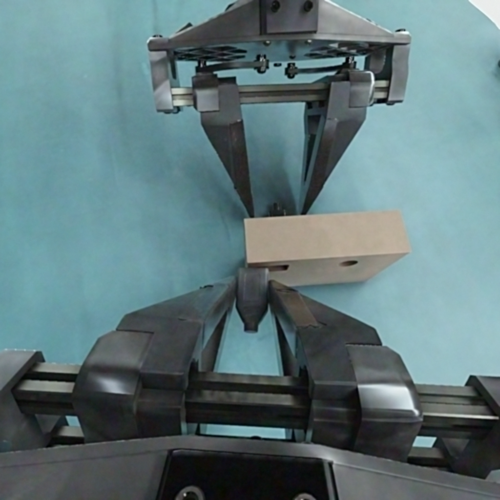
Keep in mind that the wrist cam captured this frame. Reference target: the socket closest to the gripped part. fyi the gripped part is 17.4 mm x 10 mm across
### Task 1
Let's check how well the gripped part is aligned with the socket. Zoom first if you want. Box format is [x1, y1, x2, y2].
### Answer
[170, 240, 300, 370]
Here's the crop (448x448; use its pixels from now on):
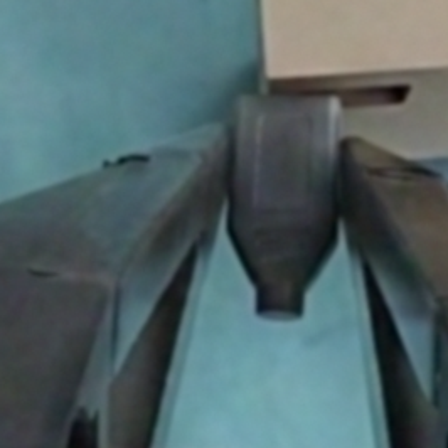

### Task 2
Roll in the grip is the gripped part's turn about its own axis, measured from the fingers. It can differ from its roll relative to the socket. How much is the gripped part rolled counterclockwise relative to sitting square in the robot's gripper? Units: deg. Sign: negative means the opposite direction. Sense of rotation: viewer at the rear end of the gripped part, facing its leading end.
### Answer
+6

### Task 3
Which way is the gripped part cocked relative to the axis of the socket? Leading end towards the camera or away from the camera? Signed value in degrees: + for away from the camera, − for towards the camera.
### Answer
+7

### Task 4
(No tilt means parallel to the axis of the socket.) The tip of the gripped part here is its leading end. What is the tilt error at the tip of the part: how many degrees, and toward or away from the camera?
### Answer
7° away from the camera

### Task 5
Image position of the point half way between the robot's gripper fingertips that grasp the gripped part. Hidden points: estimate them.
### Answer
(284,160)

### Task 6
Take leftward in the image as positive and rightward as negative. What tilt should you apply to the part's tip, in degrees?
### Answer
6°

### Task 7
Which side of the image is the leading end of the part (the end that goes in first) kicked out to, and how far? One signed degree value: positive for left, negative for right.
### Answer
-6°

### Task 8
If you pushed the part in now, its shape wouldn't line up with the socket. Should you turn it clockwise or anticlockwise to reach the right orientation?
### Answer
Turn it clockwise.

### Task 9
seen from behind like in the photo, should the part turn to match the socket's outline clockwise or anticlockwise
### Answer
clockwise

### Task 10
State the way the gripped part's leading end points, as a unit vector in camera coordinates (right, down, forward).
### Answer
[0.05, -0.89, 0.46]

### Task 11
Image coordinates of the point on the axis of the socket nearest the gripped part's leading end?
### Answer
(353,105)

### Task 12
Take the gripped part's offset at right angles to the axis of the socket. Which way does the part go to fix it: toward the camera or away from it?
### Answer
Away from the camera, 4.4 mm.

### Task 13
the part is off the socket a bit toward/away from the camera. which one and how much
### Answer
toward, 4.4 mm

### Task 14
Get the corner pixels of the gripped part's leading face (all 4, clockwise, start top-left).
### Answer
(233,91), (339,91), (342,115), (241,115)

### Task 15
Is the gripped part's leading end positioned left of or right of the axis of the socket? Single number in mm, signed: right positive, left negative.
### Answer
-10.8

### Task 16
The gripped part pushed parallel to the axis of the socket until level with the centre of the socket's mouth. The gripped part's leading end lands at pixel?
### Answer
(288,96)

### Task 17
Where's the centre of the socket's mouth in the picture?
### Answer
(352,98)

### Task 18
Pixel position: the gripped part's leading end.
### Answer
(289,103)

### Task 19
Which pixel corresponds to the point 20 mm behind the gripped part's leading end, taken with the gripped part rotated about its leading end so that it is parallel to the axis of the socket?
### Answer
(298,223)
